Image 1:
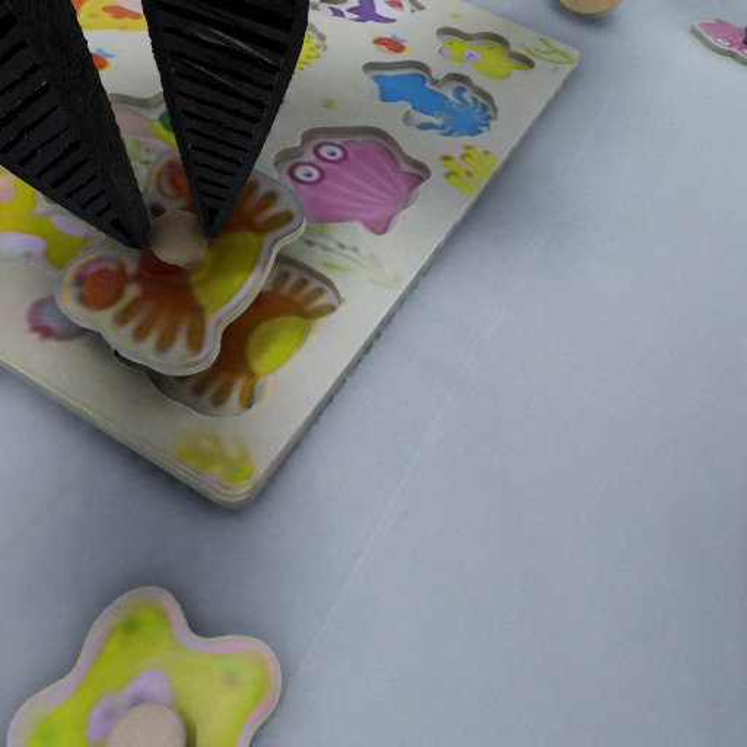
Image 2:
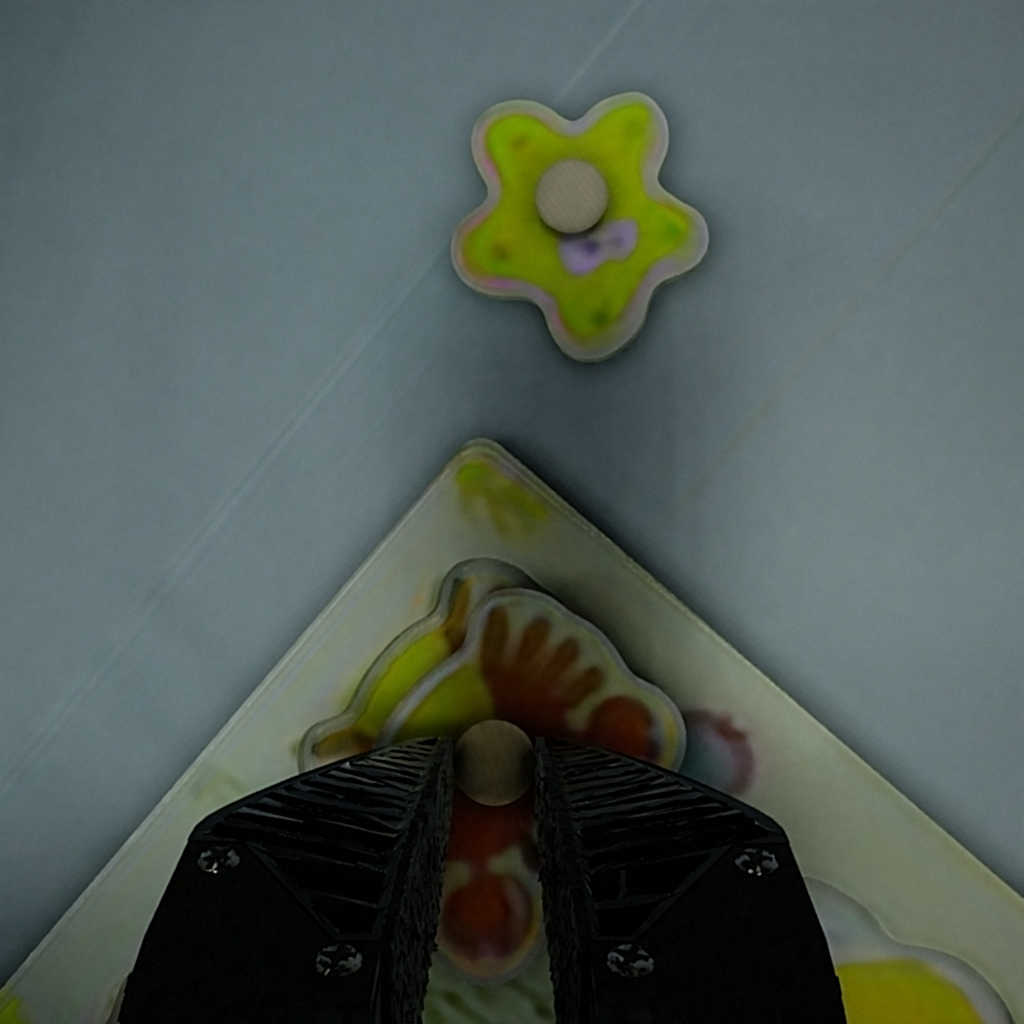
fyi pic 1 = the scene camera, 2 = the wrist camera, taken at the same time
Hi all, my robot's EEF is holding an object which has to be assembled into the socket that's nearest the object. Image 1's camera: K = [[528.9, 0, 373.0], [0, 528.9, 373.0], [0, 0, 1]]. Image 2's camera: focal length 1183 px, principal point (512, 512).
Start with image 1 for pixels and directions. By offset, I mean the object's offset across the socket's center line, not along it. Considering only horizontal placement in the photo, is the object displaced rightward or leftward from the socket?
It's displaced leftward.

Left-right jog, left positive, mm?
-9.7 mm

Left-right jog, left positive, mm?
-9.7 mm

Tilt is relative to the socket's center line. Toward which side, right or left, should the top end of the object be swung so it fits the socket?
right

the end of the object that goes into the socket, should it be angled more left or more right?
left

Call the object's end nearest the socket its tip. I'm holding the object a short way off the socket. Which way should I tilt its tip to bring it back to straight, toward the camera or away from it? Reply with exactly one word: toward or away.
toward

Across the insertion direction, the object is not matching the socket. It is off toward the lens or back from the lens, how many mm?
Back from the lens, 5.2 mm.

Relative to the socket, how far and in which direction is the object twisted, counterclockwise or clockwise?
It's twisted 4° counterclockwise.

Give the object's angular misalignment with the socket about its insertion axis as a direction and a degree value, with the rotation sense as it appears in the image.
anticlockwise 4 deg

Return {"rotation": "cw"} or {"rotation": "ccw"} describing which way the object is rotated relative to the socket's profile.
{"rotation": "ccw"}
